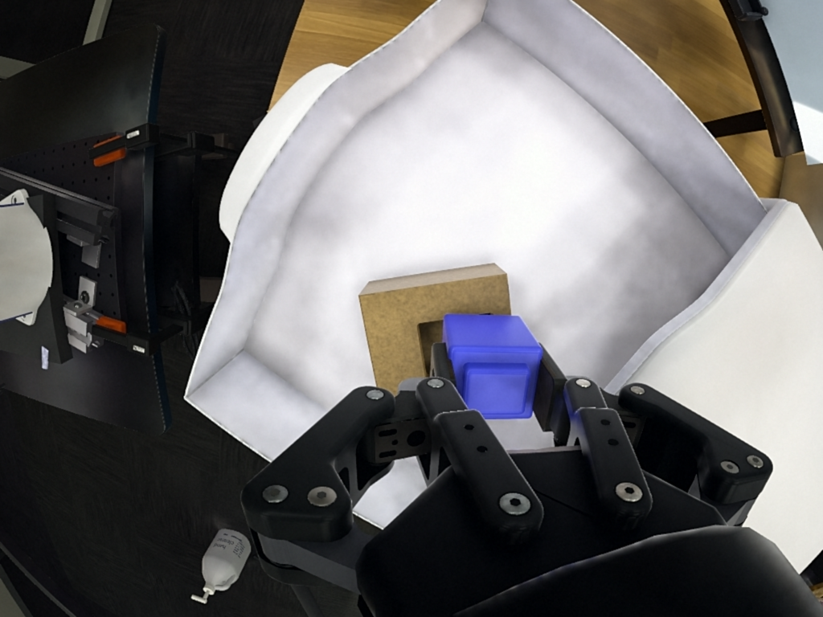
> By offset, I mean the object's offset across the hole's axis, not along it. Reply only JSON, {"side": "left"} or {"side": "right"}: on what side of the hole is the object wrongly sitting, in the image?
{"side": "right"}
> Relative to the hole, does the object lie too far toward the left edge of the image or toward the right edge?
It lies too far toward the right edge.
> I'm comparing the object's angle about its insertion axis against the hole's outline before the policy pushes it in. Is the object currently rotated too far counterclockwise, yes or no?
No.
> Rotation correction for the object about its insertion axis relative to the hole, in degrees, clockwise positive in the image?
-10
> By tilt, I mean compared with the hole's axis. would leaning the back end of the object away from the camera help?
no
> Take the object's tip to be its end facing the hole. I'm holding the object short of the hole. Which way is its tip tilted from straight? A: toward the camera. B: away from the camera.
A
